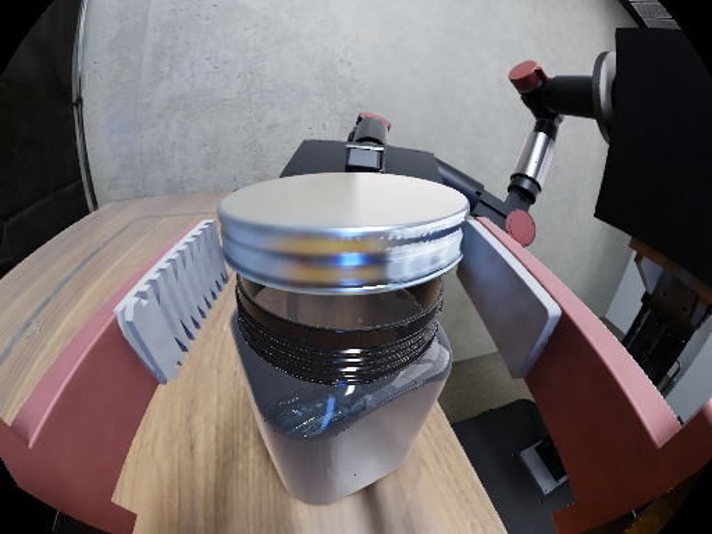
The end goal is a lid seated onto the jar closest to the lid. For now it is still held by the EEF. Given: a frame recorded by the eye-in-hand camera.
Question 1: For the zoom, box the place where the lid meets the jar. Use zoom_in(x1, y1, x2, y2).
zoom_in(190, 80, 630, 520)
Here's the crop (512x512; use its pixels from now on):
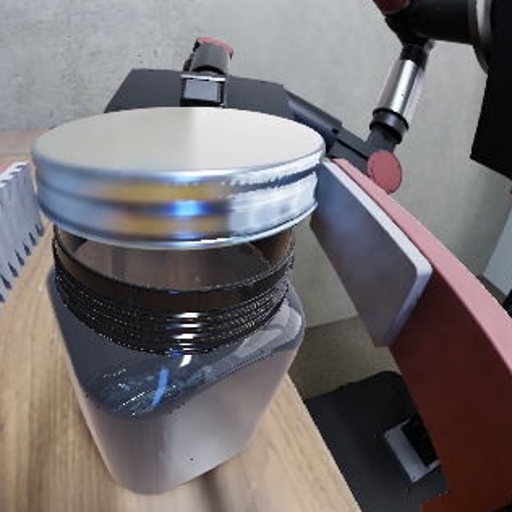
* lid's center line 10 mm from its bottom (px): [178, 145]
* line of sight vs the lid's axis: 70°
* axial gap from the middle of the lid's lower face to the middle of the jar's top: 11.8 mm
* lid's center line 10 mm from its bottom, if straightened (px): [181, 145]
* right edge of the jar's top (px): [291, 220]
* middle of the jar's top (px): [175, 212]
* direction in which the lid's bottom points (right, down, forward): [0.00, 0.89, 0.46]
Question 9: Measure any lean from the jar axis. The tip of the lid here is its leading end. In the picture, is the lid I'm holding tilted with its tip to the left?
No
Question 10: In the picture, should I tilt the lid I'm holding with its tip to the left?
Yes
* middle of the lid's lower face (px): [179, 177]
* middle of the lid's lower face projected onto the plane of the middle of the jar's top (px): [176, 212]
